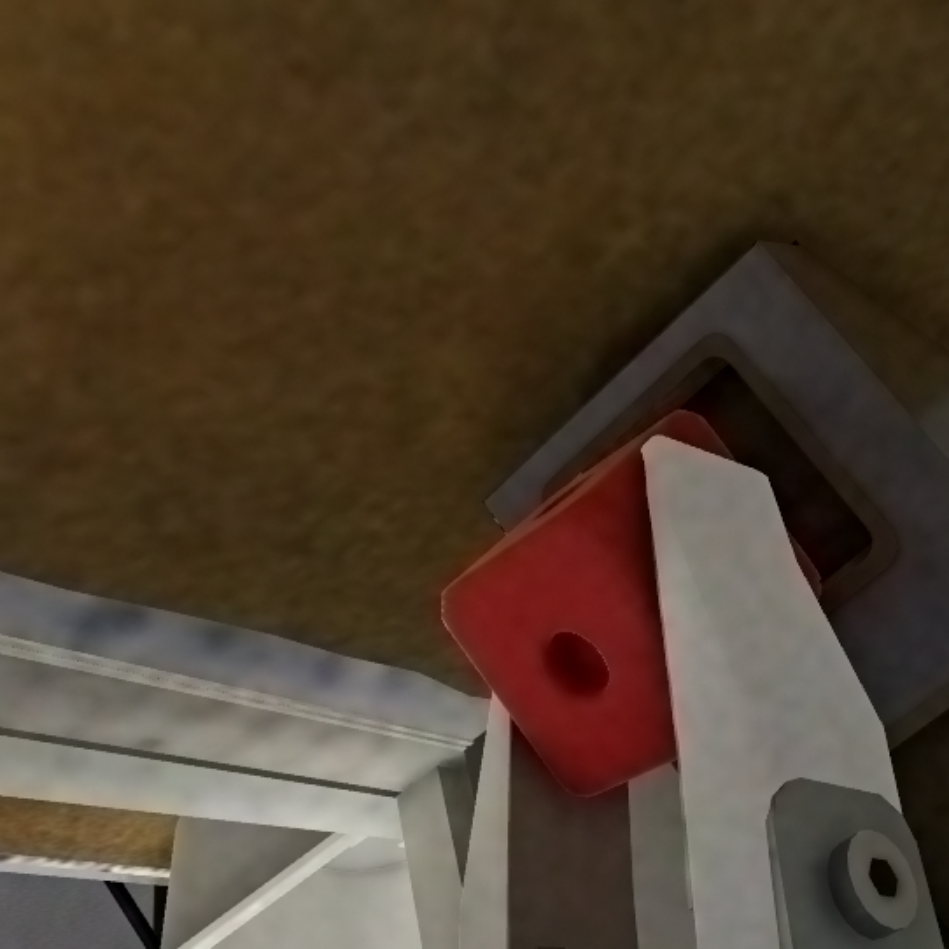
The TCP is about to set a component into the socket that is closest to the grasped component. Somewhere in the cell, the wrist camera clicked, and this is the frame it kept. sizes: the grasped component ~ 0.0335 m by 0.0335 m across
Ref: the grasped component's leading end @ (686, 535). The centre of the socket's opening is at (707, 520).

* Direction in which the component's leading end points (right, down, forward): [0.44, -0.27, 0.86]
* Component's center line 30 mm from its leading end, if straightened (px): (602, 588)
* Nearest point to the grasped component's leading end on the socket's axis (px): (685, 534)
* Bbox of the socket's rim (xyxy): [553, 347, 881, 692]
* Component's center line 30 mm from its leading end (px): (588, 651)

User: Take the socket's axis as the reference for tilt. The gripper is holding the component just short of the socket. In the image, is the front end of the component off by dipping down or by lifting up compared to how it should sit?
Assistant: up

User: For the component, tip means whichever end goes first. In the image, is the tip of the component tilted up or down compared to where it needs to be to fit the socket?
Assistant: up

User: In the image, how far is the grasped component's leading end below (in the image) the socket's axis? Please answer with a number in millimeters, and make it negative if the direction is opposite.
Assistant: 0.1

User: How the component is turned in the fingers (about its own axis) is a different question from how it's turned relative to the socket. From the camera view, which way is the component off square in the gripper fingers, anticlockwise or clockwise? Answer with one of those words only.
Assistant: clockwise

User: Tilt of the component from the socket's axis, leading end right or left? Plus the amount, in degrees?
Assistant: Right, 5.2°

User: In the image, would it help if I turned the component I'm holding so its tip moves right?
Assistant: No

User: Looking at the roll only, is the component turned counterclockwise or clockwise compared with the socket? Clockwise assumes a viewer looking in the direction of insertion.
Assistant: Clockwise

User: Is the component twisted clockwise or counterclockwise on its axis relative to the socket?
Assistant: Clockwise

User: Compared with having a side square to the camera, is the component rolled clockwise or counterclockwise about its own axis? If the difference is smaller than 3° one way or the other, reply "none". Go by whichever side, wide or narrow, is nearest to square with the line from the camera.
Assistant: Clockwise
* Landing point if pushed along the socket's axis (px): (708, 521)
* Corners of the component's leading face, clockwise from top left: (556, 493), (695, 397), (833, 581), (678, 660)
